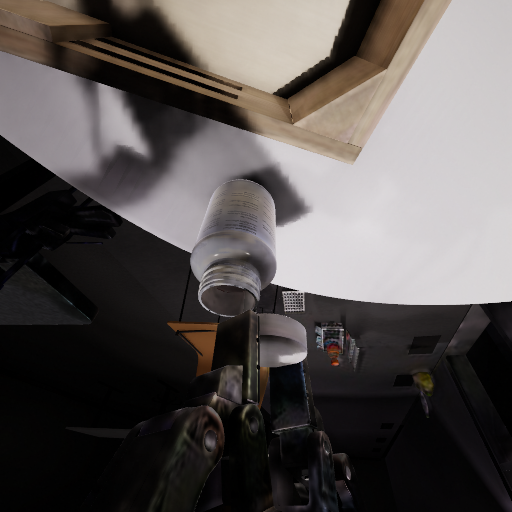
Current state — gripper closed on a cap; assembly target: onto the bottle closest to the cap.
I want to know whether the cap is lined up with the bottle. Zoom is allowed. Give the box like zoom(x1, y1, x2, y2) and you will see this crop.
zoom(140, 150, 370, 380)
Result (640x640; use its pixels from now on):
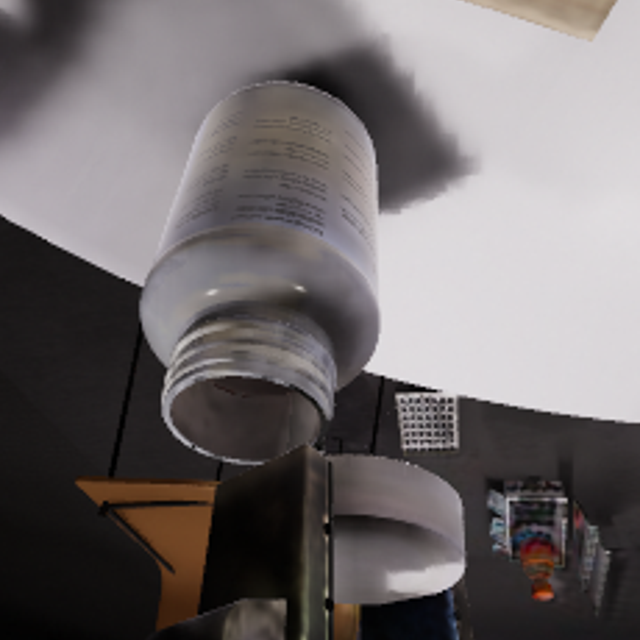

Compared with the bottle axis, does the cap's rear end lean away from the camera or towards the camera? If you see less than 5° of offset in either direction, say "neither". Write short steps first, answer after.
Leading end at [355, 509]
10 mm back along its center line: [354, 561]
If it were straight, that would be at [355, 561]
The difference has a component of 0.0 px away from the camera
At about 2.32 px/mm, that's 0.0 / 2.32 = 0.0 mm
Its rear end leans asin(0.0 / 10) = 0° that way
Final answer: neither

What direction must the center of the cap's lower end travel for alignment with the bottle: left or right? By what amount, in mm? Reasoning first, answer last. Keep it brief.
Leading end at [355, 509], bottle at [245, 422]
Gap along the axis ≈ 16.2 mm
Pushed straight on, it lands at [356, 435]
Its miss has a component of 111.6 px right
Scale that way ≈ 4.82 px/mm
Offset = 111.6 / 4.82 = 23.2 mm
Final answer: left, 23.2 mm

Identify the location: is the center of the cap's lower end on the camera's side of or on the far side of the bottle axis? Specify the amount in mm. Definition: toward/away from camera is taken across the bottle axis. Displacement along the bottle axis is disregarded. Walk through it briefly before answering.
Leading end at [355, 509], bottle at [245, 422]
Gap along the axis ≈ 16.2 mm
Pushed straight on, it lands at [356, 435]
Its miss has a component of 4.7 px away from the camera
Scale that way ≈ 2.66 px/mm
Offset = 4.7 / 2.66 = 1.8 mm
Final answer: far side, 1.8 mm
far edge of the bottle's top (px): [247, 465]
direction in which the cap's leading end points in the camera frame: [0.06, -0.71, 0.70]
